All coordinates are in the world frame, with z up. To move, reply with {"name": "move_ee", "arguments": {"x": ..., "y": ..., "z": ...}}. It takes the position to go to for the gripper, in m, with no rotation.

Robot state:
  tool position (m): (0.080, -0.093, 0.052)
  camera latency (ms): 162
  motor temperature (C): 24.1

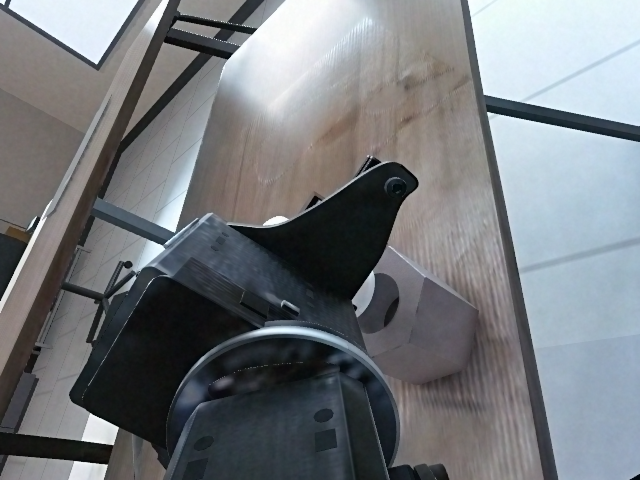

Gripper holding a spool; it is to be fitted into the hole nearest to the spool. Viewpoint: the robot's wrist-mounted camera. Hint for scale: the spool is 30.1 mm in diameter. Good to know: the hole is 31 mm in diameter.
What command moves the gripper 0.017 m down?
{"name": "move_ee", "arguments": {"x": 0.080, "y": -0.093, "z": 0.035}}
